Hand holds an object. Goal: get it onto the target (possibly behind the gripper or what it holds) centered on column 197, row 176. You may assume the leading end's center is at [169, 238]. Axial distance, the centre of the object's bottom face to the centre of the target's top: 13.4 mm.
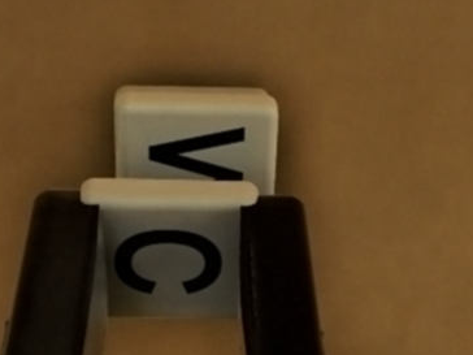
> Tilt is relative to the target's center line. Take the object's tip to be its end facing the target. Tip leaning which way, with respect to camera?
Toward the camera.
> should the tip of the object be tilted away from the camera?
yes
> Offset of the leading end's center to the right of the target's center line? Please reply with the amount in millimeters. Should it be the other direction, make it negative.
-3.1
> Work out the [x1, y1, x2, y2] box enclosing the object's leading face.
[80, 173, 259, 296]
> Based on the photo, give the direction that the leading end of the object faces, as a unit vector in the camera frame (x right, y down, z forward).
[-0.05, -0.70, 0.71]
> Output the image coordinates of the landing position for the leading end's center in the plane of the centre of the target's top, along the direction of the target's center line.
[171, 174]
